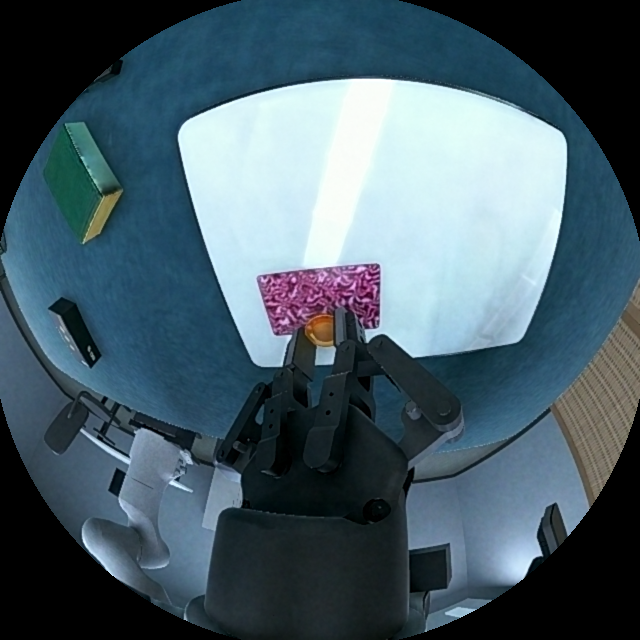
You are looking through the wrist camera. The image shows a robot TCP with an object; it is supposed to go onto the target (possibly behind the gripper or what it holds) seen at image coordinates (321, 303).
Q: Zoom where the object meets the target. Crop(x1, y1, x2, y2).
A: crop(250, 180, 490, 420)
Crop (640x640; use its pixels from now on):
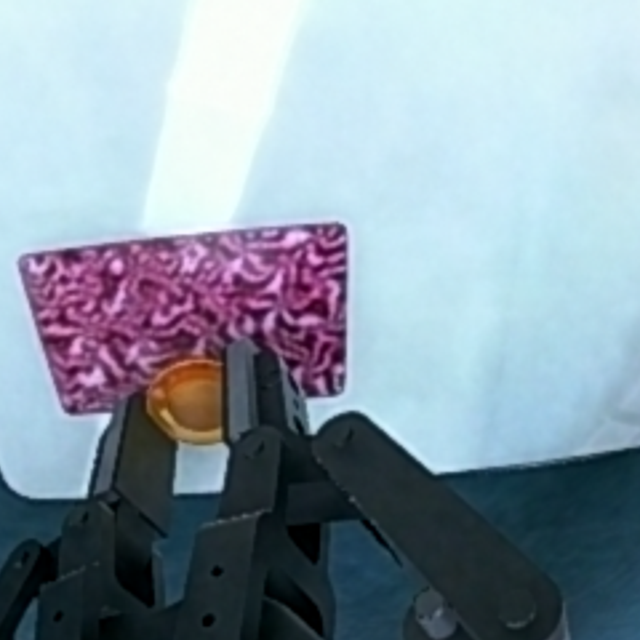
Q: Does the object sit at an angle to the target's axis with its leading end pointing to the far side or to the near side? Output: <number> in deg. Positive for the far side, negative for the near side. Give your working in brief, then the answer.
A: If it were straight, the object would be seen about 39° from end-on
It's seen about 40° from end-on
Its back end leans 40 - 39 = 1° to the far side, so its leading end points to the near side
=> -1
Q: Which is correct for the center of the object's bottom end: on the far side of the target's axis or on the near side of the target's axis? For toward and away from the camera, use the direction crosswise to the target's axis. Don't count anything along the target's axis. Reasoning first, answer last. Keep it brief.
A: Leading end at (201, 395), target at (190, 329)
Gap along the axis ≈ 11.3 mm
Pushed straight on, it lands at (202, 370)
Its miss has a component of 40.9 px to the far side
Scale that way ≈ 2.88 px/mm
Offset = 40.9 / 2.88 = 14.2 mm
=> Far side
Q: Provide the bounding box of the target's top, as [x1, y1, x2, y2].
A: [13, 221, 348, 416]
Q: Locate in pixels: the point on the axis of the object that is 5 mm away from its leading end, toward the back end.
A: (201, 407)
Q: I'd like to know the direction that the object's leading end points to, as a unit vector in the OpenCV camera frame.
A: [0.05, -0.62, 0.78]
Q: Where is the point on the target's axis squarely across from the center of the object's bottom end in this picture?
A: (188, 352)
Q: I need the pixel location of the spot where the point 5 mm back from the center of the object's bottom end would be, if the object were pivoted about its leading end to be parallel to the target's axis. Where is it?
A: (201, 407)
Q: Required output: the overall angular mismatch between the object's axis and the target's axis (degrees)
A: 1°
